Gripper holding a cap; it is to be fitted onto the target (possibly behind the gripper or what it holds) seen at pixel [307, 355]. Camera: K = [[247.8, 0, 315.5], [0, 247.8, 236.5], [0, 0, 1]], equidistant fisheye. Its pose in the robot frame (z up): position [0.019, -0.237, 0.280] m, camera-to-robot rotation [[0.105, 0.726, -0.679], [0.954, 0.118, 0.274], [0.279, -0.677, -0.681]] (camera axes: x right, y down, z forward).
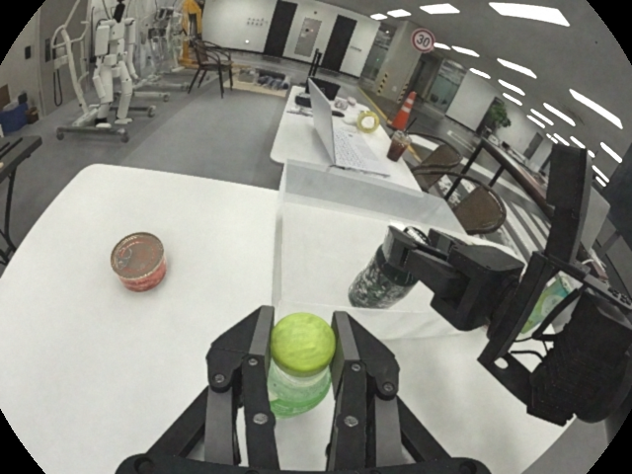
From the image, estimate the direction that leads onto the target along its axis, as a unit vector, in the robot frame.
[0.00, 0.00, -1.00]

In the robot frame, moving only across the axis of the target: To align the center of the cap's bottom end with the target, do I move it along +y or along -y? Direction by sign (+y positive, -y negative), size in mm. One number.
7

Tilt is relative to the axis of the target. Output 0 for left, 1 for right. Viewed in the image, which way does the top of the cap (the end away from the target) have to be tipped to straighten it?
1

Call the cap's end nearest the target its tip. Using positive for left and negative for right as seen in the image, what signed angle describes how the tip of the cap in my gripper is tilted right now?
-10°

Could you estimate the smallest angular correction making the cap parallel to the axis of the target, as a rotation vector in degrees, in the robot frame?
[-10, 2, 0]

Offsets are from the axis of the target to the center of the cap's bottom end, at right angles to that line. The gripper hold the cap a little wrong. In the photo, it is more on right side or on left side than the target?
Left side

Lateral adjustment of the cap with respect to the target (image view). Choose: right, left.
Right

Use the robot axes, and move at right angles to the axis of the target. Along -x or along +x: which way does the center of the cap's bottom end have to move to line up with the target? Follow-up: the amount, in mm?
0 mm
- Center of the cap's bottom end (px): (301,348)
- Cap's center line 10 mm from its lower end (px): (303,340)
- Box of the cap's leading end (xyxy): [270, 320, 333, 377]
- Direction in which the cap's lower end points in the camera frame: [-0.10, 0.71, 0.70]
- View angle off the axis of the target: 22°
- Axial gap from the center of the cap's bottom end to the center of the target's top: 14 mm
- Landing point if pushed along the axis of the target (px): (295,355)
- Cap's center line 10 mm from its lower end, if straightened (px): (307,341)
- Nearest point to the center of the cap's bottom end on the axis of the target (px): (314,347)
